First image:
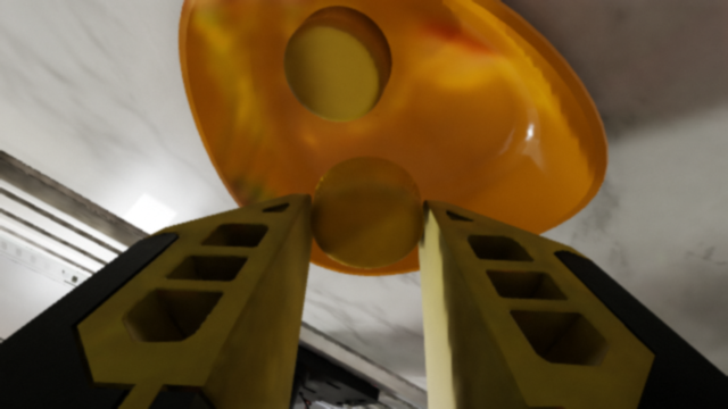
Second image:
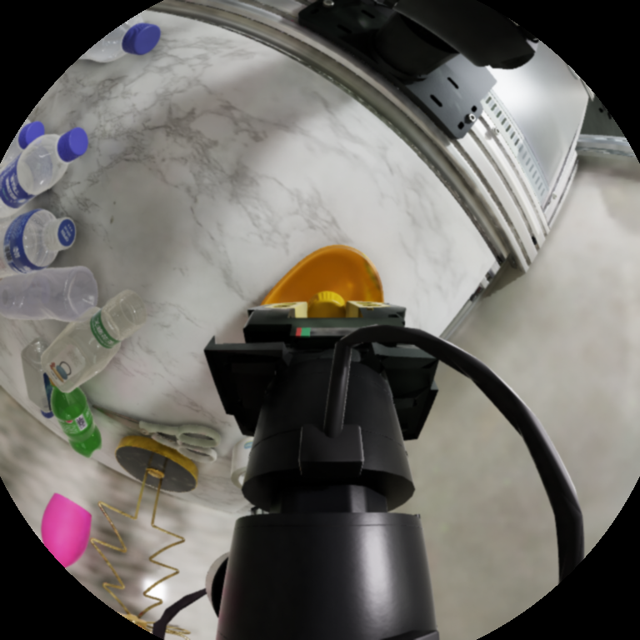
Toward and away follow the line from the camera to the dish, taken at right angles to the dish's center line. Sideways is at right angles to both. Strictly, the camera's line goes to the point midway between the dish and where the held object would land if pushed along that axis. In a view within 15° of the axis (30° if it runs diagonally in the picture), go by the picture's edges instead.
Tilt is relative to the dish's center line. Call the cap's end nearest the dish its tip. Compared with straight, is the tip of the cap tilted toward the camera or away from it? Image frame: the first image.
The tip is tilted 13° away from the camera.
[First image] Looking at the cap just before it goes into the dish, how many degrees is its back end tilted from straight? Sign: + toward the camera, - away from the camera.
+13°
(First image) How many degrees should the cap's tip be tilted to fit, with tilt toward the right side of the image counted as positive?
8°
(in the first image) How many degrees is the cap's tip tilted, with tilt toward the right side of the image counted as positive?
-8°
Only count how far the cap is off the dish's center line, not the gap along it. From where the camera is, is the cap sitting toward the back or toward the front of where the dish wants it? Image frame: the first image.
back
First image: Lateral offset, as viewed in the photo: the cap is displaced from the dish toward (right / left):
Right
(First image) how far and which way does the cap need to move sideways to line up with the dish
2.3 mm left
